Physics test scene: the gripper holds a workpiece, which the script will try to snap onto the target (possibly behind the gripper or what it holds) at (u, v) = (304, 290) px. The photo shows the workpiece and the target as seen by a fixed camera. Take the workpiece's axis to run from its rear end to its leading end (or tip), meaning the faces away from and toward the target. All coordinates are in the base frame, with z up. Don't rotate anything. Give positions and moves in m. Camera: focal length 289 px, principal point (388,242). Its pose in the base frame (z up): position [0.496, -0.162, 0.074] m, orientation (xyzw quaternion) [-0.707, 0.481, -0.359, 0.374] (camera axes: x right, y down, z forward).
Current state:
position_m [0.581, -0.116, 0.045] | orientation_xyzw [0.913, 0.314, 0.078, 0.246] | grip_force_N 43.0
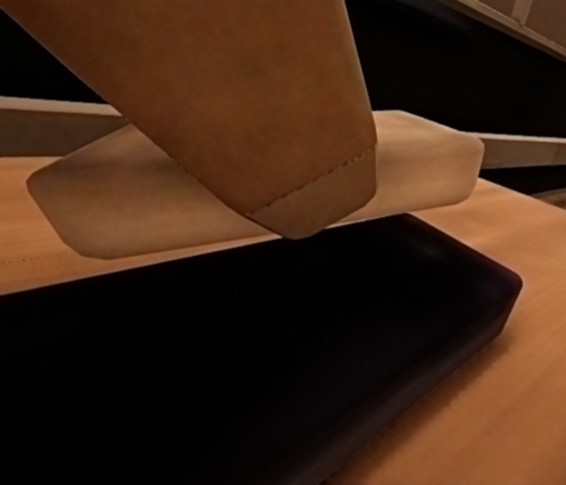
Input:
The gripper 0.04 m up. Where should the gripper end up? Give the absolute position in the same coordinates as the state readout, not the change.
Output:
[0.581, -0.116, 0.085]
